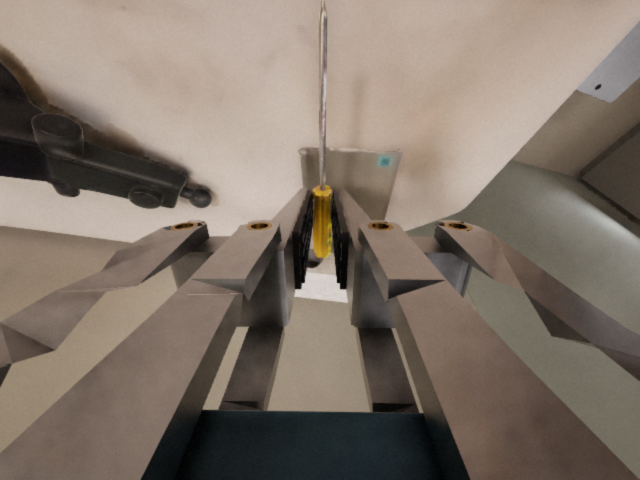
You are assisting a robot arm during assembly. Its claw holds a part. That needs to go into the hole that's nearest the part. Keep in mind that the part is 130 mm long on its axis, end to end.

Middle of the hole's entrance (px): (310, 257)
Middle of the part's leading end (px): (322, 253)
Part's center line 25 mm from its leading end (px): (322, 230)
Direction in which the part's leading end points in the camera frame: [0.01, 0.66, 0.75]
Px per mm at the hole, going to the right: 1.3
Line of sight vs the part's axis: 38 deg
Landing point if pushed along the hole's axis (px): (322, 256)
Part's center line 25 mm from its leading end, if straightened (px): (322, 229)
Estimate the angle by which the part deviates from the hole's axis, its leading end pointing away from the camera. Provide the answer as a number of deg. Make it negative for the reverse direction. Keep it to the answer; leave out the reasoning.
1
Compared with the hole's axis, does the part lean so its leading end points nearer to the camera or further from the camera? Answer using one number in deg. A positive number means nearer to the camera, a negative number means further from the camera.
-1
